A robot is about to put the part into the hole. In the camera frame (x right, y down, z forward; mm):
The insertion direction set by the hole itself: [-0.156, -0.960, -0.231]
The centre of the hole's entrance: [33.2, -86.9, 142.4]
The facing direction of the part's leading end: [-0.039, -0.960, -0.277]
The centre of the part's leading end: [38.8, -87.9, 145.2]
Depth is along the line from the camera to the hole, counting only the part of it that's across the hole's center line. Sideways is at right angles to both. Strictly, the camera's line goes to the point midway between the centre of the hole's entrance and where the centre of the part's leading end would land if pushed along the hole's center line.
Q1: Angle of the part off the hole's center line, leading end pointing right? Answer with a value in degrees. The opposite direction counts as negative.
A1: 7
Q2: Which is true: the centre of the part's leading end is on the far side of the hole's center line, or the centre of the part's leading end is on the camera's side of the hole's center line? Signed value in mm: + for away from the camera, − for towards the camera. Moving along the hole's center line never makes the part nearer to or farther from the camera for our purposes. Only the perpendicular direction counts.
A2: 4.3
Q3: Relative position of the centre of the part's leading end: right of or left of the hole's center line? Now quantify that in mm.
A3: 4.6 mm right
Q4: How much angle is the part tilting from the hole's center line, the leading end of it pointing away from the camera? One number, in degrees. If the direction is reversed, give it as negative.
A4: -1
